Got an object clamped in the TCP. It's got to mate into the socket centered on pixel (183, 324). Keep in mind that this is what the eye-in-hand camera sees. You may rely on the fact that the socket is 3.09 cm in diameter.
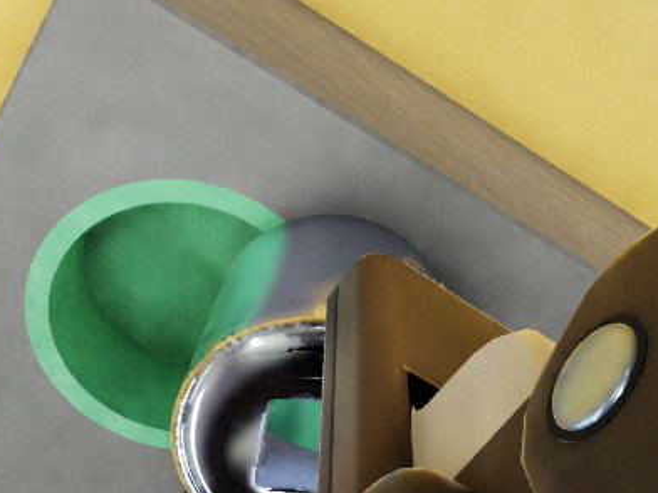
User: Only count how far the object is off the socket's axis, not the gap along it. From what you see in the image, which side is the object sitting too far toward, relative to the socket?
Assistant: The right

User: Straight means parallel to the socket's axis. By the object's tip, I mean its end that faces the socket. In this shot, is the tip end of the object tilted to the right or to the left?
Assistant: It's tilted to the right.

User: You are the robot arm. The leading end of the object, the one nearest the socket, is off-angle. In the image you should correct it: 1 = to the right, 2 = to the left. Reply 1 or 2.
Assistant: 2

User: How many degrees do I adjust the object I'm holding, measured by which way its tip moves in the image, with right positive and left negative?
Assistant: -3°

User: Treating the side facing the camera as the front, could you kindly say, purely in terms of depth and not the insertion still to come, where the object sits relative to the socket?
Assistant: In front of it
